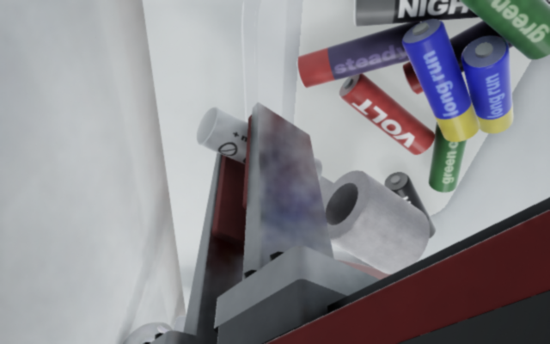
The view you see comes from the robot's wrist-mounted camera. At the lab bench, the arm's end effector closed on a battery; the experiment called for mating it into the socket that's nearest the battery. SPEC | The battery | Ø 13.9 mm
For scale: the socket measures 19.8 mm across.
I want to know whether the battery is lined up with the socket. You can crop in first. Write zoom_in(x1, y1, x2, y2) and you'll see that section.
zoom_in(210, 70, 400, 260)
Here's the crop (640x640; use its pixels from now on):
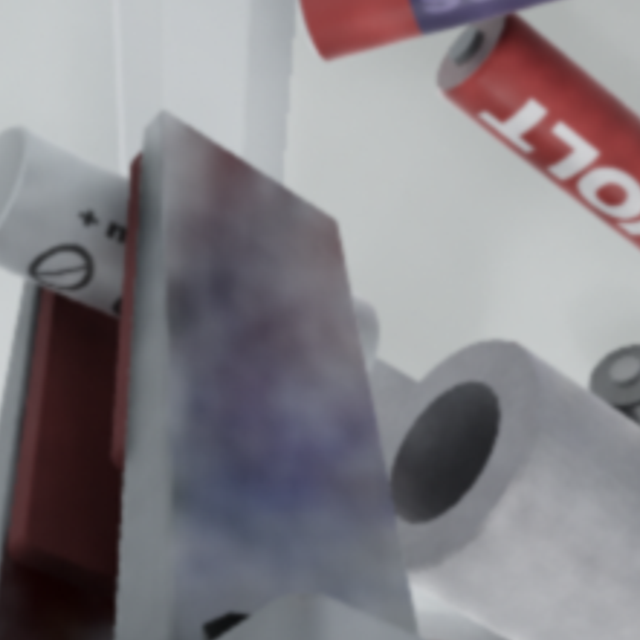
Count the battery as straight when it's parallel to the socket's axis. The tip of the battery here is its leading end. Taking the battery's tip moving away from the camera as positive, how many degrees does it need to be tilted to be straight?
-13.2°
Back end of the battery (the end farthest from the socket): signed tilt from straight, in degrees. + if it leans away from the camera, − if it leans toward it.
-13.2°
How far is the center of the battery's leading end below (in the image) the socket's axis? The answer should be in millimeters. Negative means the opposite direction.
-4.0
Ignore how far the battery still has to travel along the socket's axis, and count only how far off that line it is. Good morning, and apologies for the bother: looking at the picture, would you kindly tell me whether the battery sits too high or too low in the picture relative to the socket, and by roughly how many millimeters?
Too high, by 4.0 mm
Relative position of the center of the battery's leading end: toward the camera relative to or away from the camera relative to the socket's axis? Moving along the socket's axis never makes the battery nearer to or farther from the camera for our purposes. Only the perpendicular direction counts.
Away
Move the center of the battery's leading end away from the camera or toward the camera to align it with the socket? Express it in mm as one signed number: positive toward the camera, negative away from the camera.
2.5
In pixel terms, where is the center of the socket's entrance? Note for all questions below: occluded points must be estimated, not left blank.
(442, 451)
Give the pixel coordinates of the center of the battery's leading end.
(350, 355)
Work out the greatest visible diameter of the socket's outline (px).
160 px
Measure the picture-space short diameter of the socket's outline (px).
84 px
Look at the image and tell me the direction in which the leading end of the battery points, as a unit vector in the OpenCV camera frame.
[0.78, 0.34, 0.53]
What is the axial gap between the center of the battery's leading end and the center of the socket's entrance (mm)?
16.4 mm
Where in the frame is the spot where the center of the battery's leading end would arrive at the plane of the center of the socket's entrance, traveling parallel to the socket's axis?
(450, 418)
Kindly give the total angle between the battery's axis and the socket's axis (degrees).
14.5°
